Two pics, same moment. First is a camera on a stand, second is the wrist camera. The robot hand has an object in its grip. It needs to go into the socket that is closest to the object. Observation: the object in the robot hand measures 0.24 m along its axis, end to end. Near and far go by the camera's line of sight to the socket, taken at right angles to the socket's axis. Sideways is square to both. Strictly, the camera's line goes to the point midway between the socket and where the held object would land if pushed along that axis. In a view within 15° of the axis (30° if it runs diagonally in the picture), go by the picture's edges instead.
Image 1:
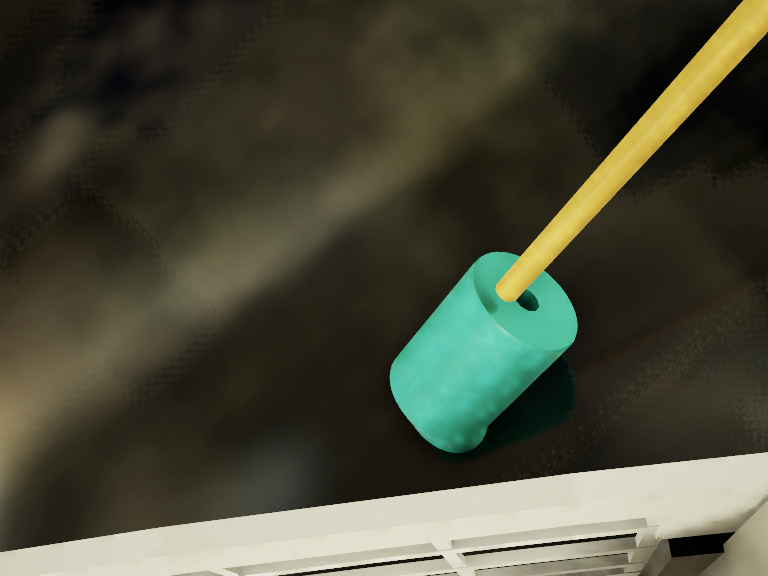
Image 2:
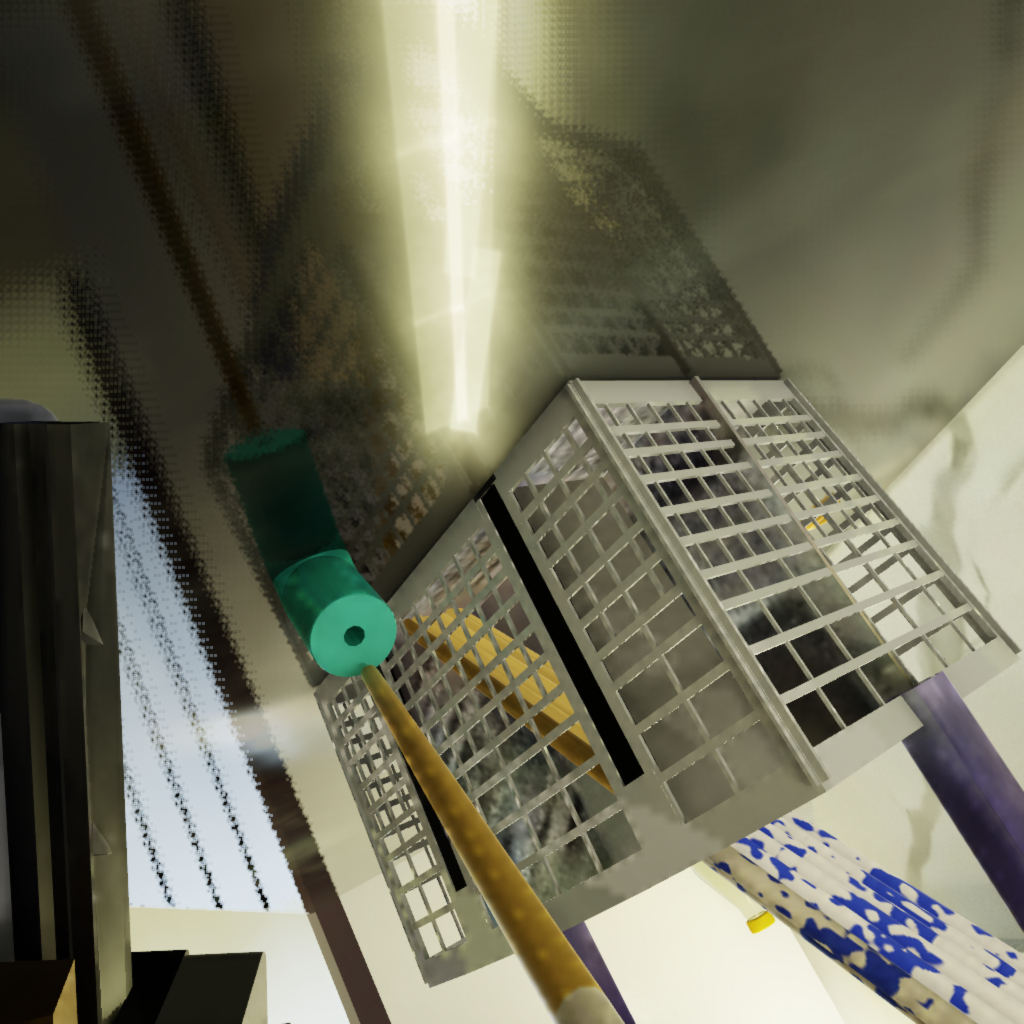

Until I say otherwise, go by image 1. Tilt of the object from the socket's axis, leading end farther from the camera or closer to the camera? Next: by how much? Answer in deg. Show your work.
If it were straight, the object would be seen about 55° from end-on
It's seen about 66° from end-on
Its rear end leans 66 - 55 = 11° farther from the camera, so its leading end points closer to the camera
Answer: 11 degrees closer
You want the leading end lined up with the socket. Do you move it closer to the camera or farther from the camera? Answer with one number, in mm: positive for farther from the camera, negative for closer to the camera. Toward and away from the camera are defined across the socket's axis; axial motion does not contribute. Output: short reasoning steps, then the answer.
Image 1: leading end at (503, 295), socket at (526, 299)
Image 2: leading end at (368, 672), socket at (354, 636)
Let g be the gap along the axis, d the offset away from image 1's camera, and s the offset to the right in image 1
s ≈ -3.7 mm
In image 1 it looks -2.3 mm out along the axis: 0.82 g + 0.57 d + 0.01 s = -2.3
In image 2 it looks 10.3 mm out along the axis: 0.47 g - 0.88 d - 0.1 s = 10.3
Solving: g = 3.7 mm, d = -9.3 mm
Answer: +9.3
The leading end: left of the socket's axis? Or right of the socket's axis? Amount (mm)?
3.7 mm left
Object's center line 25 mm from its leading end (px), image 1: (592, 196)
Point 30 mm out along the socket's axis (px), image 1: (622, 194)
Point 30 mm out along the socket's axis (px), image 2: (388, 682)
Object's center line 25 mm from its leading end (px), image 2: (386, 700)
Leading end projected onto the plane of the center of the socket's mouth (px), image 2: (364, 666)
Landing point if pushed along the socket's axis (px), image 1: (492, 307)
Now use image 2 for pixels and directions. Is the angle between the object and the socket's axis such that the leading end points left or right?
Right
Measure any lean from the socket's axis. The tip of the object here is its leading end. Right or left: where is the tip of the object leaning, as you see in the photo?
right
